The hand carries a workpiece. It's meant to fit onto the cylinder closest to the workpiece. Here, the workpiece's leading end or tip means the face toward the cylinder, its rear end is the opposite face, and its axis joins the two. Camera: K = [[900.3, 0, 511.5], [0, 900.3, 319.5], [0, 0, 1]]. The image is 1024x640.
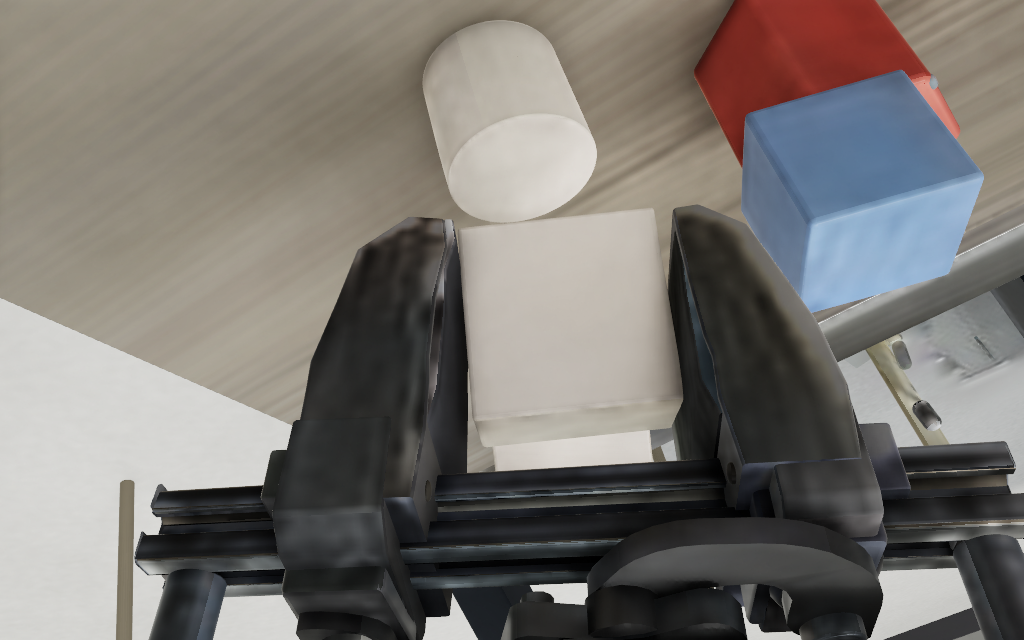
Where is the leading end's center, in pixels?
(556, 299)
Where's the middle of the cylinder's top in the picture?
(523, 172)
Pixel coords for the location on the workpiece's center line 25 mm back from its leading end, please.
(573, 437)
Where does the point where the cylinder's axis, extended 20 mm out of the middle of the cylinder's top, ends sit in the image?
(549, 247)
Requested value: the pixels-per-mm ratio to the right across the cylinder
5.1
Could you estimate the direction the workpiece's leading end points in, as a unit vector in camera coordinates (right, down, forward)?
[-0.09, -0.92, 0.37]
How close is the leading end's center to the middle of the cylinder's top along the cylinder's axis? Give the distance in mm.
31.4 mm
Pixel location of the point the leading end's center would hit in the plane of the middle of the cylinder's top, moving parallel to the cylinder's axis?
(515, 176)
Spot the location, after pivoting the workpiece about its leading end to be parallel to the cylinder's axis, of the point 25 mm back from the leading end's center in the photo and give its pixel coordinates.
(596, 419)
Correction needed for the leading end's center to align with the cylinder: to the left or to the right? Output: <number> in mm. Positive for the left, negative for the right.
-1.8
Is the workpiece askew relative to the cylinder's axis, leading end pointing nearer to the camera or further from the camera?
Nearer
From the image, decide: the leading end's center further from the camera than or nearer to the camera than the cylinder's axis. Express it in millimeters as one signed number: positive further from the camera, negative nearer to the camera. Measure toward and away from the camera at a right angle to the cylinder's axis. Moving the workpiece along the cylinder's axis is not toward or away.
0.2
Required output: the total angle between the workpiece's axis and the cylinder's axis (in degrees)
17°
